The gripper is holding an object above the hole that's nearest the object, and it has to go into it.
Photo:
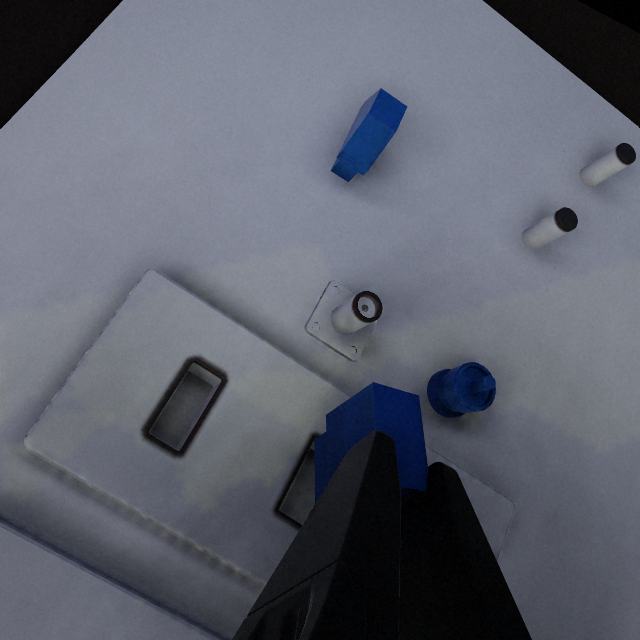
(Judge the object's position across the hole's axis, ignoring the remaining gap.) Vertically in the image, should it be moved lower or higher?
Lower

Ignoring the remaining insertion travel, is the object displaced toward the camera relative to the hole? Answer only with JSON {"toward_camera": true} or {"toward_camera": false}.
{"toward_camera": true}

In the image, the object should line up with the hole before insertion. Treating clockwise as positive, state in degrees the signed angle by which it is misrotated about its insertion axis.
-21°

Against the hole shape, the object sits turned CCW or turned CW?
CCW

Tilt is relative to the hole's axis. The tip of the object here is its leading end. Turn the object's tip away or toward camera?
away

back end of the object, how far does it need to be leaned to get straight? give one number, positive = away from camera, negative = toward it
-14°

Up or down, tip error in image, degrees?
Down 14°

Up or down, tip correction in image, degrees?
Up 14°
